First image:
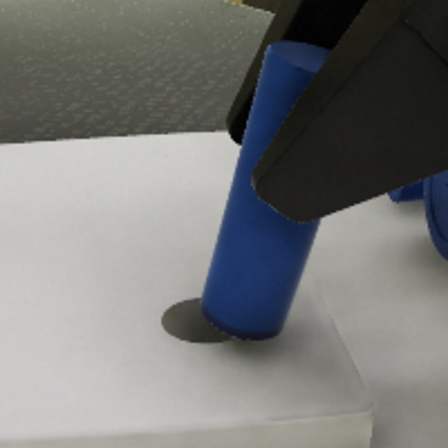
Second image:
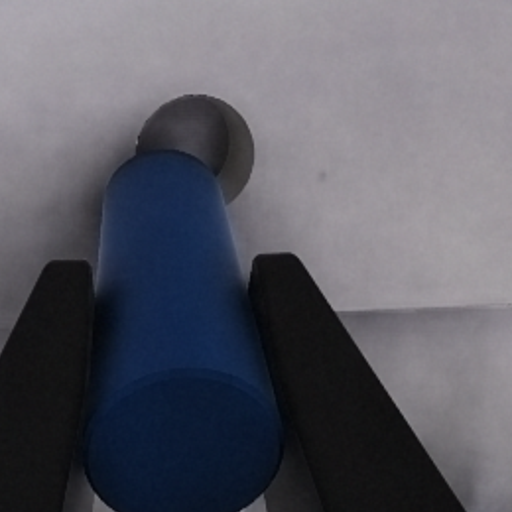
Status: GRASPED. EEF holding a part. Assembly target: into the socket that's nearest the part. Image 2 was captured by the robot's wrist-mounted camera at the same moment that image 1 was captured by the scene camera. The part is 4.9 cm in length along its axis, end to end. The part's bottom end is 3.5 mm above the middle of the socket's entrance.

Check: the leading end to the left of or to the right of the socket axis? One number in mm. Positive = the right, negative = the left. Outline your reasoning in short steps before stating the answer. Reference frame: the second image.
Leading end at (163, 203), socket at (196, 156)
Gap along the axis ≈ 3.5 mm
Pushed straight in, it lands at (159, 198)
Its miss has a component of 37.7 px to the left
Scale that way ≈ 7.07 px/mm
Offset = 37.7 / 7.07 = 5.3 mm
Answer: -5.3

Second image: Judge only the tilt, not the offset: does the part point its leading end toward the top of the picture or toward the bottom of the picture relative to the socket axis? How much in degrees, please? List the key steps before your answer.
Leading end at (163, 203)
30 mm back along its center line: (173, 324)
If it were straight, that would be at (217, 265)
The difference has a component of 59.0 px toward the bottom of the picture
At about 9.61 px/mm, that's 59.0 / 9.61 = 6.1 mm
Its rear end leans asin(6.1 / 30) = 12° that way, so its leading end points toward the top of the picture
Answer: Up, 12 deg

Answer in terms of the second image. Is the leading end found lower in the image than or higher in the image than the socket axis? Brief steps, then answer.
Leading end at (163, 203), socket at (196, 156)
Gap along the axis ≈ 3.5 mm
Pushed straight in, it lands at (159, 198)
Its miss has a component of 40.5 px toward the bottom of the picture
Scale that way ≈ 7.08 px/mm
Offset = 40.5 / 7.08 = 5.7 mm
Answer: Lower

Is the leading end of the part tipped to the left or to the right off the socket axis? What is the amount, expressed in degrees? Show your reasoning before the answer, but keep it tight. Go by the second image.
Leading end at (163, 203)
30 mm back along its center line: (173, 324)
If it were straight, that would be at (217, 265)
The difference has a component of 42.5 px to the left
At about 9.86 px/mm, that's 42.5 / 9.86 = 4.3 mm
Its rear end leans asin(4.3 / 30) = 8° that way, so its leading end points to the right
Answer: Right, 8 deg
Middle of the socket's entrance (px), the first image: (206, 318)
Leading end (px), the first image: (242, 314)
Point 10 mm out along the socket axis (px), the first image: (205, 271)
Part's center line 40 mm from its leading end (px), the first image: (303, 111)
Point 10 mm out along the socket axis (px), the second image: (213, 167)
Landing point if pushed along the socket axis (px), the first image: (242, 330)
